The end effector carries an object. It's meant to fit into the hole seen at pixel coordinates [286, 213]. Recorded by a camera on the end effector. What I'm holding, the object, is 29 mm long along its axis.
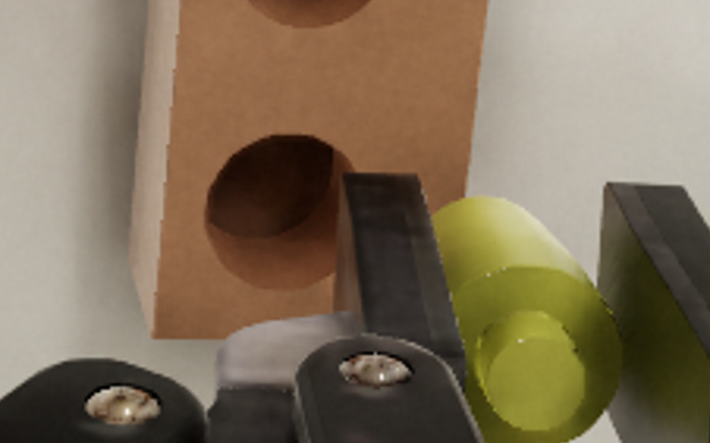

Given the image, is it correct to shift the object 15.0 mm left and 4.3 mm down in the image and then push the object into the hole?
Not yet. Swing the object's rear end 9.3 degrees right and 2.6 degrees down in the image, pivoting on its leading end. Then make that move, and slide it straight in.
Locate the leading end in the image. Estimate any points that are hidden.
[481, 265]
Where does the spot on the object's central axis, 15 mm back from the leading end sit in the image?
[507, 321]
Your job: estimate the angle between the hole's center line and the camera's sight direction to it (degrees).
24.8 degrees
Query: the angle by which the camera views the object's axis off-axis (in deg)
22.7 degrees
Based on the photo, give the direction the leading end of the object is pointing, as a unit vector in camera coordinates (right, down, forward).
[0.03, -0.13, 0.99]
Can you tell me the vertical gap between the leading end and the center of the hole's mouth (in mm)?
27.9 mm
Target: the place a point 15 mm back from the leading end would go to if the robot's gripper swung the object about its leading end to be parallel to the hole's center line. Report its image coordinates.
[532, 328]
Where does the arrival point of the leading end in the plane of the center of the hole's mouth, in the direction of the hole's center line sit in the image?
[406, 173]
